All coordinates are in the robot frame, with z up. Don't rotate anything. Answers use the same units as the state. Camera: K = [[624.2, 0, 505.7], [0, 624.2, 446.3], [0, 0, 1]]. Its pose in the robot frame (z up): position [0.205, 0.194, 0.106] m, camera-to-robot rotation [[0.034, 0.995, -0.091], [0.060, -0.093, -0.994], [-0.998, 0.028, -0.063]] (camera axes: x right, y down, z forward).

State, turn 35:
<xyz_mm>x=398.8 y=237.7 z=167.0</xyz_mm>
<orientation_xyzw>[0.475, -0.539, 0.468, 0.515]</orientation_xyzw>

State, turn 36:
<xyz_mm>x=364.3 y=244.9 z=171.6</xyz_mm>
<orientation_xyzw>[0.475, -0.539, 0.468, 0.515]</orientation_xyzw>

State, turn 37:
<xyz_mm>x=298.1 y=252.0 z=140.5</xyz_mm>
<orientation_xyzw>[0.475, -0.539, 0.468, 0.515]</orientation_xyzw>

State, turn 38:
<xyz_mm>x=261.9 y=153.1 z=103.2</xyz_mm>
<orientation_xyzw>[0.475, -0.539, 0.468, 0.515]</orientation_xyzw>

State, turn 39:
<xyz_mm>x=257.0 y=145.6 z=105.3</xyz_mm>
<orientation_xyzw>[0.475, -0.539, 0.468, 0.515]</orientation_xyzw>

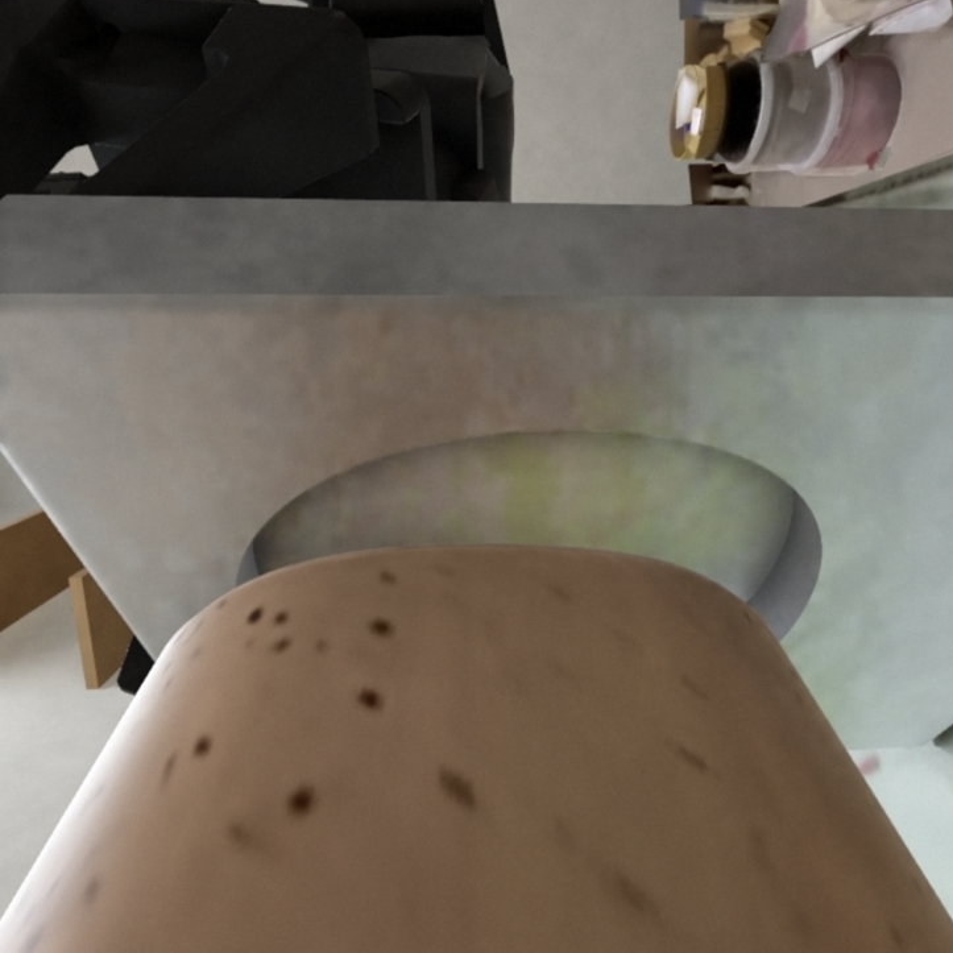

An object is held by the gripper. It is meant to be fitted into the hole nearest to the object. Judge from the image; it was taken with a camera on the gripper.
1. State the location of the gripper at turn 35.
x=398.8 y=237.7 z=167.0

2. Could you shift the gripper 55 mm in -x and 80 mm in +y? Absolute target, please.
x=202.0 y=225.6 z=105.3
